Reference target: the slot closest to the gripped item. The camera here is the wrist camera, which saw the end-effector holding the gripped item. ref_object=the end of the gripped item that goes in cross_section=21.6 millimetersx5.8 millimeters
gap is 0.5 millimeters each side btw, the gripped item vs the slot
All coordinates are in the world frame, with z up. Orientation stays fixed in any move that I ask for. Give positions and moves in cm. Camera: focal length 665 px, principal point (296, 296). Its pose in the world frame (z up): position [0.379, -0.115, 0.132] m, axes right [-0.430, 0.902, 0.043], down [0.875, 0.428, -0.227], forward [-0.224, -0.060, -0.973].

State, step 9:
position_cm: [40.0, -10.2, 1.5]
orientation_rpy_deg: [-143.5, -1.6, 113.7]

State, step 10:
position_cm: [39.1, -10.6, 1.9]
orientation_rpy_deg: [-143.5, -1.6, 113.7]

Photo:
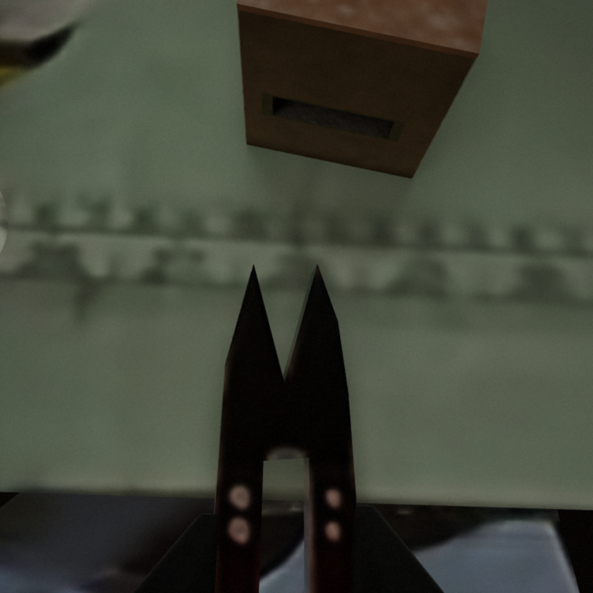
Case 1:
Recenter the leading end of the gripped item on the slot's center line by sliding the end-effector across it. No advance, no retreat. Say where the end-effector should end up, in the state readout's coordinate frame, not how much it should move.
[39.0, -10.3, 1.9]
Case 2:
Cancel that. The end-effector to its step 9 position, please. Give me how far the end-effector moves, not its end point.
[0.9, 0.4, -0.4]
